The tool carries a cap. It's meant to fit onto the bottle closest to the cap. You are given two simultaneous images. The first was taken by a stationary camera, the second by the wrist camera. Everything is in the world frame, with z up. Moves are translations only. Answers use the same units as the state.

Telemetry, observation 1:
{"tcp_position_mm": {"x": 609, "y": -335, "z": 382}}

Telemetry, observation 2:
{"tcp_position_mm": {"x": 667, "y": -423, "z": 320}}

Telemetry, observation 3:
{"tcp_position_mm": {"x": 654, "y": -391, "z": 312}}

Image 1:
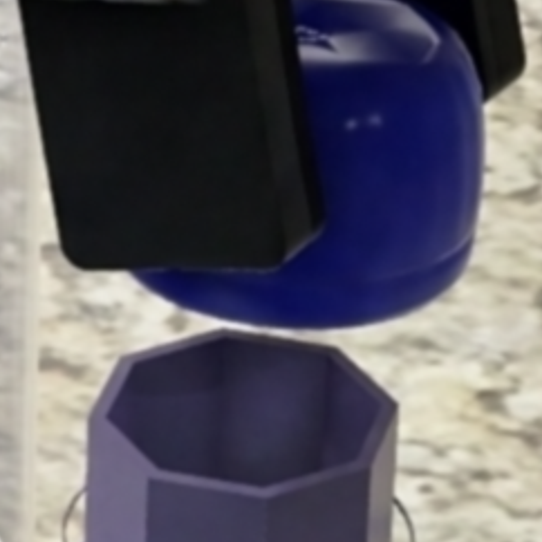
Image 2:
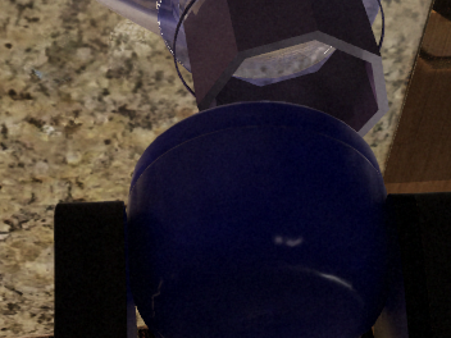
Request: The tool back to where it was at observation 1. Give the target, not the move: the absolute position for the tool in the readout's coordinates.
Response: {"x": 609, "y": -335, "z": 382}

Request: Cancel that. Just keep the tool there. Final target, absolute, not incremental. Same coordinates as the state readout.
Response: {"x": 654, "y": -391, "z": 312}
